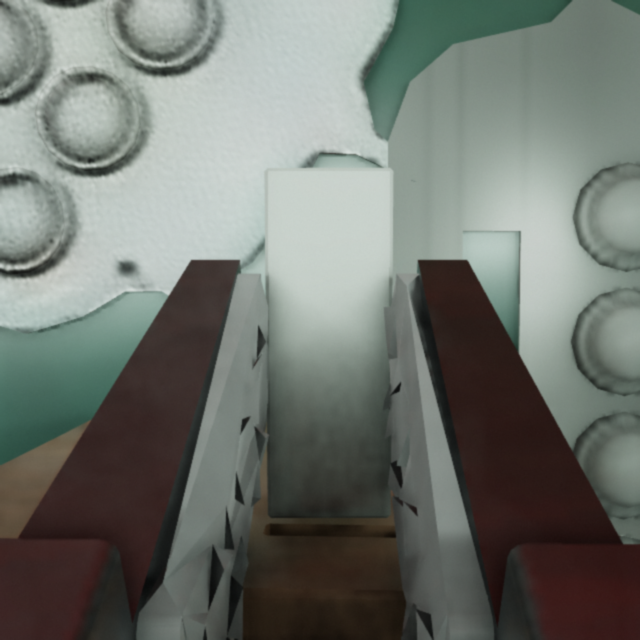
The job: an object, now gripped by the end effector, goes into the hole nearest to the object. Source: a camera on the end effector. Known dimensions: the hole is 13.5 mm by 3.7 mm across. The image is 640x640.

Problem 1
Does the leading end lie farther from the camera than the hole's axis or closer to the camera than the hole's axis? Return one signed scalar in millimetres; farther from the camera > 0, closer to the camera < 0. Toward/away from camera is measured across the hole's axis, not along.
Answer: 0.2
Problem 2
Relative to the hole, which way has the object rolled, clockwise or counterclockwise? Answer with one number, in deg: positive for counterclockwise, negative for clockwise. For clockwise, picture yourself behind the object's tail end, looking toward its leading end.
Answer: 1
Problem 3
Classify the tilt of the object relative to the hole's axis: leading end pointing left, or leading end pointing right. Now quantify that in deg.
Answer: Right, 1°
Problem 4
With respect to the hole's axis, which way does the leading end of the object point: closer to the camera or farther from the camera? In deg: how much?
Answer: Farther, 5°
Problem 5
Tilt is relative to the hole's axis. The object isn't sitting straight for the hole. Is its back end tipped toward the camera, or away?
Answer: Toward
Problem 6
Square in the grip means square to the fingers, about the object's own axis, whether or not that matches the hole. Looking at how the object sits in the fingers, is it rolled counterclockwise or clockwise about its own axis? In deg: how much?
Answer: Counterclockwise, 1°
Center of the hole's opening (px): (336, 530)
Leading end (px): (329, 515)
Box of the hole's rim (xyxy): [262, 523, 411, 537]
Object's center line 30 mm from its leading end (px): (328, 191)
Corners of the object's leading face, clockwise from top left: (268, 512), (389, 512), (390, 518), (267, 518)
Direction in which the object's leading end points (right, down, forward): [0.00, 0.99, 0.11]
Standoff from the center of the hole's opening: 1.3 mm
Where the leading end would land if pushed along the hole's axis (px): (328, 529)
